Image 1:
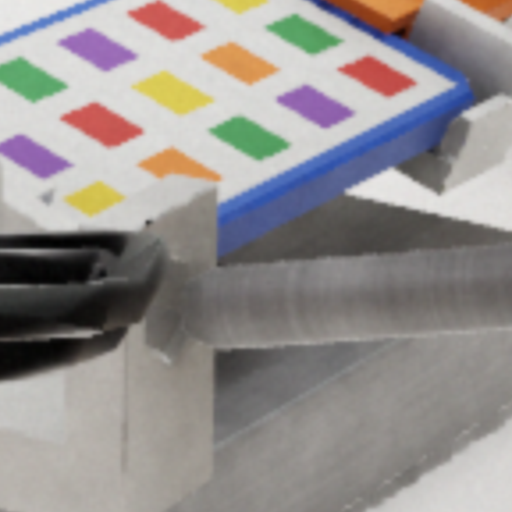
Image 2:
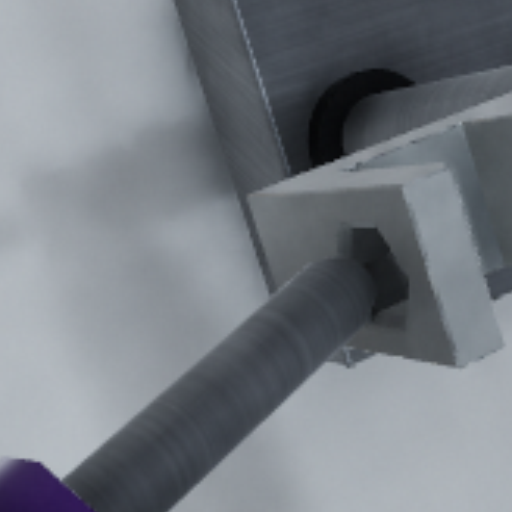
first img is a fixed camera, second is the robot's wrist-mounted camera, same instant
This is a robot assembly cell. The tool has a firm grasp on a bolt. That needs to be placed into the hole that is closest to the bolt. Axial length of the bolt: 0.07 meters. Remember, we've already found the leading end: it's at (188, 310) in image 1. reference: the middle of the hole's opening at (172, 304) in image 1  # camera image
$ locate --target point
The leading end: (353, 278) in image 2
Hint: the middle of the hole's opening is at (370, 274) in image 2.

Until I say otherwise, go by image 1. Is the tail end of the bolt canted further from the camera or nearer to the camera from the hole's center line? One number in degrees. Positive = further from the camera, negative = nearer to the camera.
7
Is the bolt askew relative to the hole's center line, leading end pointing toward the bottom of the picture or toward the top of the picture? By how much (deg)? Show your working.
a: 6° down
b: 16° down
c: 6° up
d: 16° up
Leading end at (188, 310)
20 mm back along its center line: (388, 295)
If it were straight, that would be at (374, 351)
The difference has a component of 58.1 px toward the top of the picture
At about 10.57 px/mm, that's 58.1 / 10.57 = 5.5 mm
Its tail end leans asin(5.5 / 20) = 16° that way, so its leading end points toward the bottom of the picture
=> b
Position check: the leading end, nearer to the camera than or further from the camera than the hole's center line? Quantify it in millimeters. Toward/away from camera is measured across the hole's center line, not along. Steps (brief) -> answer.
Image 1: leading end at (188, 310), hole at (172, 304)
Image 2: leading end at (353, 278), hole at (370, 274)
Let g be the gap along the axis, d the offset away from image 1's camera, and s the offset downward in image 1
s ≈ 0.3 mm
In image 1 it looks 1.6 mm out along the axis: 0.89 g + 0.45 d = 1.6
In image 2 it looks -0.3 mm across the axis (down is positive): 0.79 d - 0.62 s = -0.3
Solving: g = 1.9 mm, d = -0.1 mm
=> nearer, 0.1 mm
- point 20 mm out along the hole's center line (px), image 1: (357, 345)
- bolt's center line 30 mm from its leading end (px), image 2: (141, 472)
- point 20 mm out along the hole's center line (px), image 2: (196, 350)
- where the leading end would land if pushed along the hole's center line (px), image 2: (369, 271)
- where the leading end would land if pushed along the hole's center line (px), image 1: (171, 306)
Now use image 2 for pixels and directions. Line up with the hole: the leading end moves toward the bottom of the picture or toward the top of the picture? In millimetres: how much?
down, 0.3 mm
